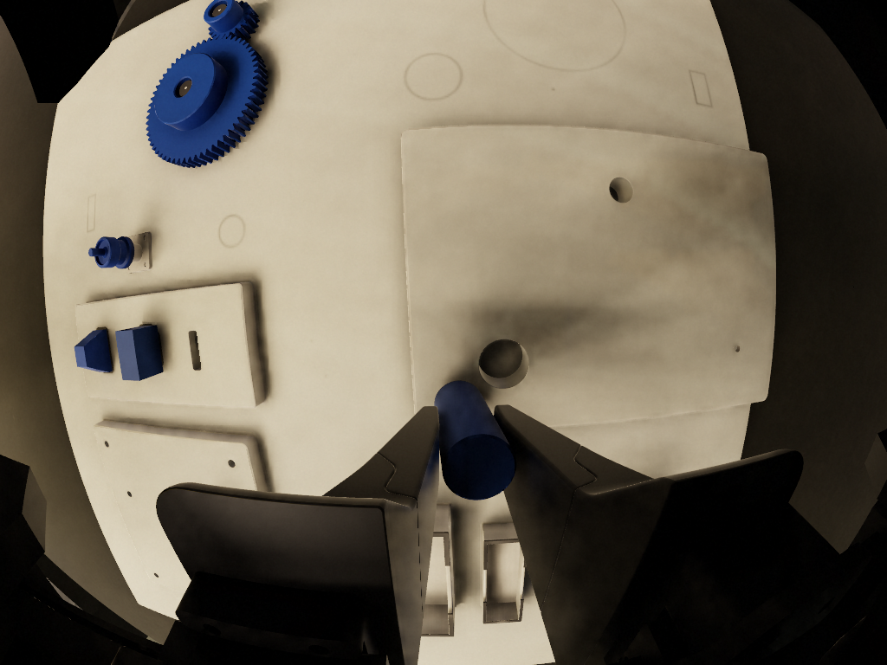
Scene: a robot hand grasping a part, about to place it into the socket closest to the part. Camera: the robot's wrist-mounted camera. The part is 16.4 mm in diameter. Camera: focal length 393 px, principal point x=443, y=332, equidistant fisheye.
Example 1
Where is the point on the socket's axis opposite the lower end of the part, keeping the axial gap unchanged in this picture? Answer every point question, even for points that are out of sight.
x=504, y=365

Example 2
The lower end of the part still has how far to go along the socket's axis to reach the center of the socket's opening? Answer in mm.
Unclear when looking along the axis: roughly 0 to 5 mm. A side view would help.

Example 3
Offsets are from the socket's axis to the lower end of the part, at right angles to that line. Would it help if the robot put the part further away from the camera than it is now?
No

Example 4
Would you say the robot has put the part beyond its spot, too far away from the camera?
Yes

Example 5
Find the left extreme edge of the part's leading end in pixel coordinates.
x=434, y=408

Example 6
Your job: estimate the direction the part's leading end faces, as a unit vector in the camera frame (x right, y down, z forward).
[-0.06, -0.12, 0.99]

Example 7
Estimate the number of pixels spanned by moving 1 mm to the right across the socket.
3.0

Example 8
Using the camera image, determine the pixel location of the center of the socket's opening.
x=504, y=364

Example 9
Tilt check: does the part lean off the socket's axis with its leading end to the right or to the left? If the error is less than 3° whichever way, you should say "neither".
left

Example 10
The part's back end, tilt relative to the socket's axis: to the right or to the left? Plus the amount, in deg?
right, 6°

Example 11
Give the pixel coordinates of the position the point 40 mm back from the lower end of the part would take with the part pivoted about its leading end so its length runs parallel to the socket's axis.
x=457, y=456

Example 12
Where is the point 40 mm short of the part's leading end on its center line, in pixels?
x=474, y=452

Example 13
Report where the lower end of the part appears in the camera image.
x=458, y=403

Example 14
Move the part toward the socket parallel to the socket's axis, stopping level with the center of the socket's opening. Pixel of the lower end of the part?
x=458, y=401
